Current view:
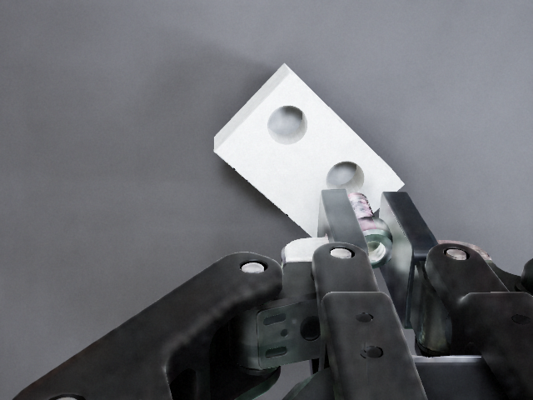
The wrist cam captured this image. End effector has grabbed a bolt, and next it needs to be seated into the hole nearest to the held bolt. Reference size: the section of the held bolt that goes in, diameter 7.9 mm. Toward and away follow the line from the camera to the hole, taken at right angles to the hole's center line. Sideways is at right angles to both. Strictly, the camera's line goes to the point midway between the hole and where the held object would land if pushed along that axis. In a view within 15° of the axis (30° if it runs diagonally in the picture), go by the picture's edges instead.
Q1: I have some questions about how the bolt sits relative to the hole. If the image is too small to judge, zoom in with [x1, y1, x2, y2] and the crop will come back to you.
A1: [270, 140, 400, 270]
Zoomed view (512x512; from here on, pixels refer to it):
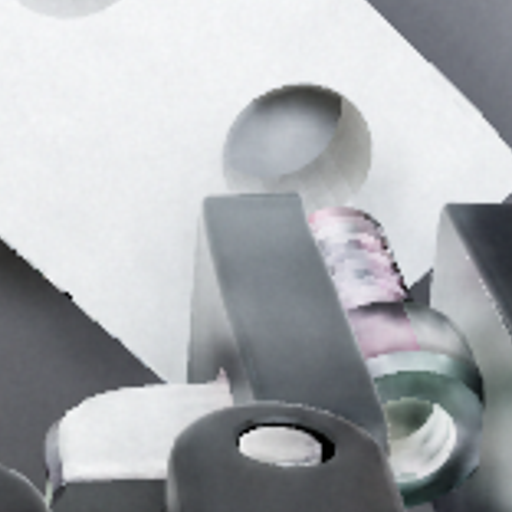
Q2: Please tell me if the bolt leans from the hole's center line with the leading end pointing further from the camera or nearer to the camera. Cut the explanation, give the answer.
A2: nearer
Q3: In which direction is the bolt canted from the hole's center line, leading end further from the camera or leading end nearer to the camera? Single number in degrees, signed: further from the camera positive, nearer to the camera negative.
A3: -7.4
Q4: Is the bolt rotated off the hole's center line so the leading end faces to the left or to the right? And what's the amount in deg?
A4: right, 5.2 degrees
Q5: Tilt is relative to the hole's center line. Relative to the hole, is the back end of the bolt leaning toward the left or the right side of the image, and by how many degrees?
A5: Toward the left side, 5.2 degrees
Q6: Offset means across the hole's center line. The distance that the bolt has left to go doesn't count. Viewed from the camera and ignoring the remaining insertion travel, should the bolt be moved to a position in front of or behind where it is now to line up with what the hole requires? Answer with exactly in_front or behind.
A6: in_front
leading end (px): x=334, y=252
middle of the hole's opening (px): x=297, y=155
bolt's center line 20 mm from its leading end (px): x=392, y=409
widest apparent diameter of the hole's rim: 155 px
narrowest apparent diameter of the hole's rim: 140 px
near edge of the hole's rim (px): x=261, y=93
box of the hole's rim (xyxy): [221, 82, 372, 226]
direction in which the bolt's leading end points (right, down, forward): [-0.06, -0.52, 0.85]
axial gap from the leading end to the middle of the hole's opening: 5 mm
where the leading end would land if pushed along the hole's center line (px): x=319, y=225
